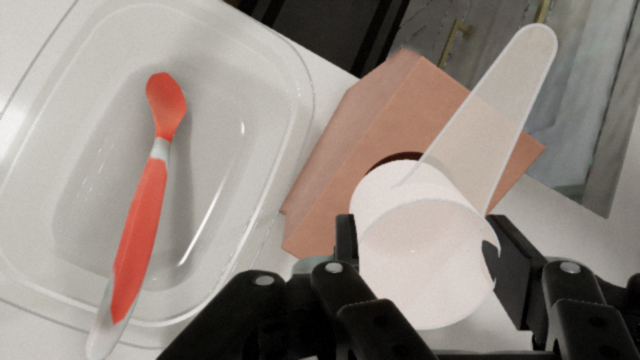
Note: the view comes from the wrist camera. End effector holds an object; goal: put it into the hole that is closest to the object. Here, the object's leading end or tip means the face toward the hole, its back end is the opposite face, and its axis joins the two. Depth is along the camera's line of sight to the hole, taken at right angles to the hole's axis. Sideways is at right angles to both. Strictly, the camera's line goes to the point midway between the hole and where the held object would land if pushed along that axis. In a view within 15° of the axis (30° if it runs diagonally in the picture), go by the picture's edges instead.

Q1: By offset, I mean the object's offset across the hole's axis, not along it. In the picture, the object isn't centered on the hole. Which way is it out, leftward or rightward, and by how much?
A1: Leftward, 3.4 mm
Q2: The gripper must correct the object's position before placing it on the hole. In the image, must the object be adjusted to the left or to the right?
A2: To the right
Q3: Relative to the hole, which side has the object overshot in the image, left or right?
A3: Left
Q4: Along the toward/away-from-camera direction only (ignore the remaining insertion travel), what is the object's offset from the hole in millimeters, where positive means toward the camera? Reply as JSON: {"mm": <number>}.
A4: {"mm": 6.6}
